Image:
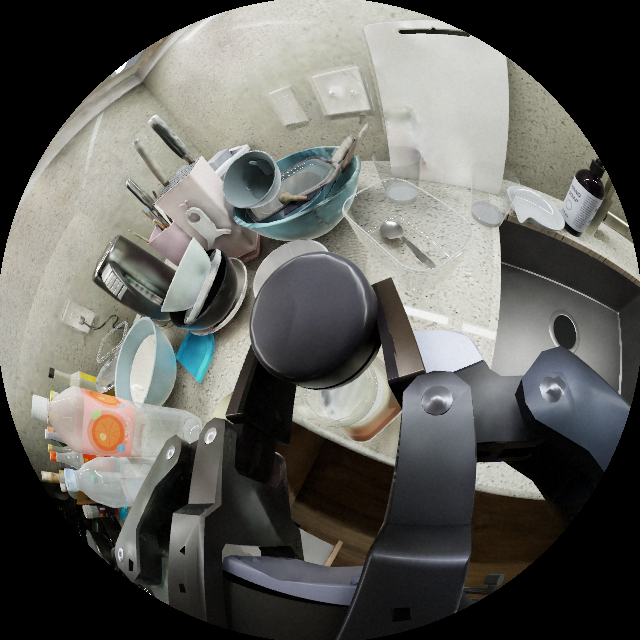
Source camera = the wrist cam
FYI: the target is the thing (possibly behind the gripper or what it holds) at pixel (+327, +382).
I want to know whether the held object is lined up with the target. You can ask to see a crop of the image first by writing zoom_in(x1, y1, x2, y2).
zoom_in(230, 200, 460, 430)
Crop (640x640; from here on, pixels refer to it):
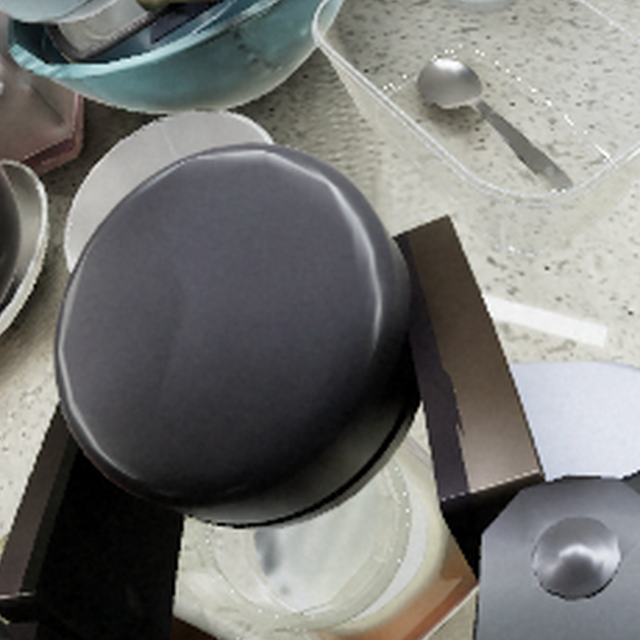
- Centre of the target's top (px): (270, 507)
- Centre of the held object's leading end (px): (259, 353)
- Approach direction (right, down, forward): [0.33, 0.37, 0.87]
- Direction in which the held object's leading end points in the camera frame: [0.42, 0.35, 0.83]
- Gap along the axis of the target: 22.1 mm
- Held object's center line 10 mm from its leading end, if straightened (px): (228, 319)
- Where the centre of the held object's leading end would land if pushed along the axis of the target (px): (306, 405)
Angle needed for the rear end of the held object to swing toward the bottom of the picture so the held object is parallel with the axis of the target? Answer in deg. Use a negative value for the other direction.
-0.3
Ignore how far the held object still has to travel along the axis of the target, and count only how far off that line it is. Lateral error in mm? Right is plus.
5.8 mm
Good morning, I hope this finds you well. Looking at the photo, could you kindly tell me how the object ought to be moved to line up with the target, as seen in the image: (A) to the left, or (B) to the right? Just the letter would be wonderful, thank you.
A
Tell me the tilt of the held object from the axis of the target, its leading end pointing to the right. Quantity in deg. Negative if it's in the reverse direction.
5.8
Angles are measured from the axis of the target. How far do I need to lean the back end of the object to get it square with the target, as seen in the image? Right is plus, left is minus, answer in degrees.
5.8°
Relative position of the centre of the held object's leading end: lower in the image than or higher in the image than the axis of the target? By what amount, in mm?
14.9 mm higher
